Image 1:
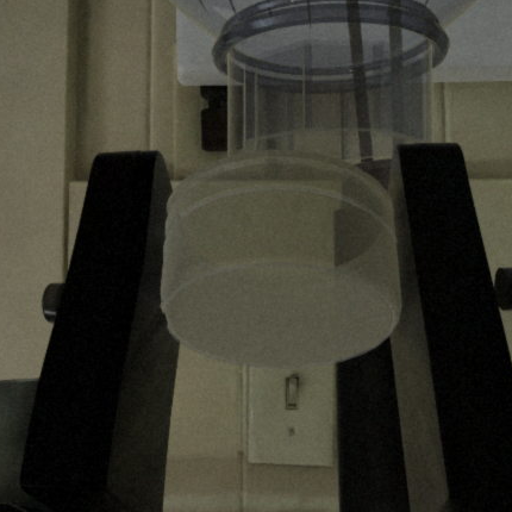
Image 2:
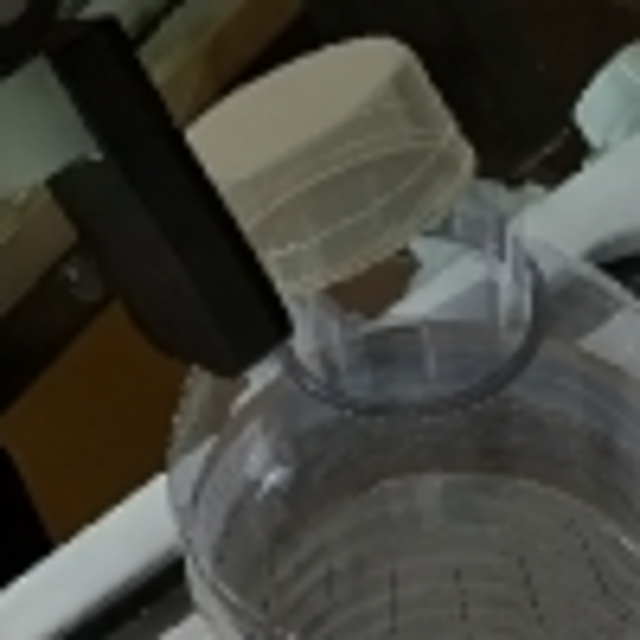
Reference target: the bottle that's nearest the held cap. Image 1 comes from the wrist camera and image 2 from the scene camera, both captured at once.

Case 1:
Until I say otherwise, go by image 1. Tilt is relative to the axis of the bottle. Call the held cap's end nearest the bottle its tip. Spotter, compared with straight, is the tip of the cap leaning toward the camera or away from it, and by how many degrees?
Away from the camera, 31°
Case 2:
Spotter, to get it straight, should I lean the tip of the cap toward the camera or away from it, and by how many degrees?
Toward the camera, 31°
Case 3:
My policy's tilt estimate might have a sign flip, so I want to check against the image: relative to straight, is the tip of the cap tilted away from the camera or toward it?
The tip is tilted away from the camera.
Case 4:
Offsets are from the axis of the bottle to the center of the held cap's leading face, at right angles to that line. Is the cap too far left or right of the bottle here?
left
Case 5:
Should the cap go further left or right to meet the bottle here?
right
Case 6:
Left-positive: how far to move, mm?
-6 mm
